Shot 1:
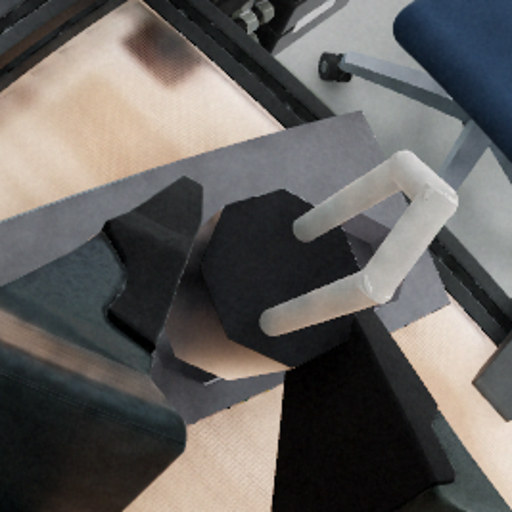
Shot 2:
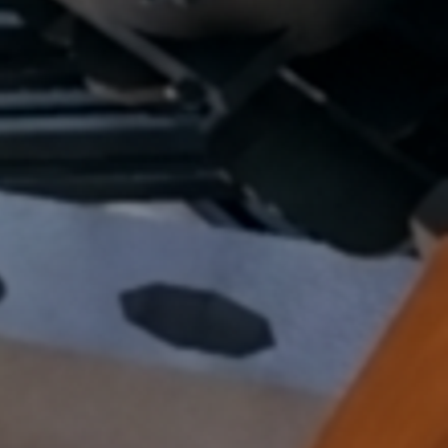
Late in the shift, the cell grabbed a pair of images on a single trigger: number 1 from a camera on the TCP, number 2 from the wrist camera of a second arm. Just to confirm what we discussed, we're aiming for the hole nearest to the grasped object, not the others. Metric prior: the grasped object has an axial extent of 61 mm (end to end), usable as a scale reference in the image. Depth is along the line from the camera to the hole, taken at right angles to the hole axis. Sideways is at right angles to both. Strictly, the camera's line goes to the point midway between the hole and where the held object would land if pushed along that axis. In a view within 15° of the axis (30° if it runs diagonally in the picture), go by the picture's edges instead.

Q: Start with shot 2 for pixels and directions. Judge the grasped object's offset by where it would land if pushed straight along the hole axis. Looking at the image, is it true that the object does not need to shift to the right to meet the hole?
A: No
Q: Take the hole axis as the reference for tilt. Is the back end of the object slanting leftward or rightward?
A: It slants rightward.
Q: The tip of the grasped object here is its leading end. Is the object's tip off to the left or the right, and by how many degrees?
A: The left, 9°
